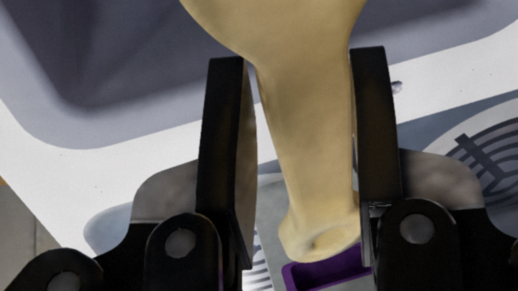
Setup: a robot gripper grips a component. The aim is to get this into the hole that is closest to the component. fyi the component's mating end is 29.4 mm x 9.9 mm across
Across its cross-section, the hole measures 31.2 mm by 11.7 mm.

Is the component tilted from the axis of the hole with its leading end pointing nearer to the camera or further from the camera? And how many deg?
5 degrees further
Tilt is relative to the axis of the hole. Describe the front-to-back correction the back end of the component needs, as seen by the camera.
Leaning away from the camera
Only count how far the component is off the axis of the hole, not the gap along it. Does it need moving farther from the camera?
Yes.
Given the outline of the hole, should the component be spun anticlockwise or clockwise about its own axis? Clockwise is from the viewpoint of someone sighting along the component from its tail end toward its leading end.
Clockwise
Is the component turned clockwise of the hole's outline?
No.
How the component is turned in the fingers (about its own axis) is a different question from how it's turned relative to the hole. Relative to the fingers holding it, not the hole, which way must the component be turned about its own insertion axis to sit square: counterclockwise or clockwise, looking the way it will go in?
Clockwise
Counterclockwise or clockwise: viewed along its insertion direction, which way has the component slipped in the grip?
It has slipped counterclockwise in the grip.
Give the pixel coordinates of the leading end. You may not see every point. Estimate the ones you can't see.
(328, 245)
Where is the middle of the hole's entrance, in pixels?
(332, 267)
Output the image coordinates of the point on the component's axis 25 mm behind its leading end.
(323, 210)
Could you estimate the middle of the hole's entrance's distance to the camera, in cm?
24.1 cm
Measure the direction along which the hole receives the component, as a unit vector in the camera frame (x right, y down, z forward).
[0.15, 0.61, 0.78]
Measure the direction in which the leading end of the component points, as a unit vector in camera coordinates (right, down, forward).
[0.15, 0.55, 0.82]
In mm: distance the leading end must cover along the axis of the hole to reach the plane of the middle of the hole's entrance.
32.7 mm
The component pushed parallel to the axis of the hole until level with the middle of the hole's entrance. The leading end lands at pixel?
(333, 287)
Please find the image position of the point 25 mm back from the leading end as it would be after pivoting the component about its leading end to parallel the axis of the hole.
(323, 204)
